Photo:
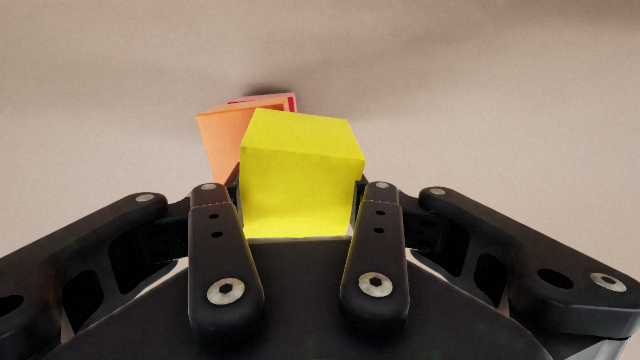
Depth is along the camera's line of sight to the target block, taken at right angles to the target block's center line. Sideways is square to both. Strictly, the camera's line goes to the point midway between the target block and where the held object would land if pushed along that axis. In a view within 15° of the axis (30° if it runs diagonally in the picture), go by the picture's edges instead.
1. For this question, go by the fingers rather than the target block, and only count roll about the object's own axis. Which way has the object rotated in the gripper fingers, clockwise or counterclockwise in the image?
Clockwise
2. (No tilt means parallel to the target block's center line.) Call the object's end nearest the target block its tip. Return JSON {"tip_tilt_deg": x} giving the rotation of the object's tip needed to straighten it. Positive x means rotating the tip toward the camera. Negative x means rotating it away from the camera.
{"tip_tilt_deg": -8.9}
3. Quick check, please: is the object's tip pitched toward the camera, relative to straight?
Yes
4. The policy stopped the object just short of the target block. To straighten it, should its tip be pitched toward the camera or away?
Its tip should be pitched away from the camera.
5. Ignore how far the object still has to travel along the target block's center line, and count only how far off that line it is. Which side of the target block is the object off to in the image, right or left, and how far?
Right, 26.8 mm
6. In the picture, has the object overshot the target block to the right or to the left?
It has overshot to the right.
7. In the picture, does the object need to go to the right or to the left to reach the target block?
It needs to go to the left.
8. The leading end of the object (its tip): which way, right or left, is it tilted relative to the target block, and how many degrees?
Left, 3.9°
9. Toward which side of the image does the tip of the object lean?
Left
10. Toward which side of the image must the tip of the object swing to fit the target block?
Right
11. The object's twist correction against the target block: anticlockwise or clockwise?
The twist correction is anticlockwise.
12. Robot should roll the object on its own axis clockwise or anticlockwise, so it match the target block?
anticlockwise
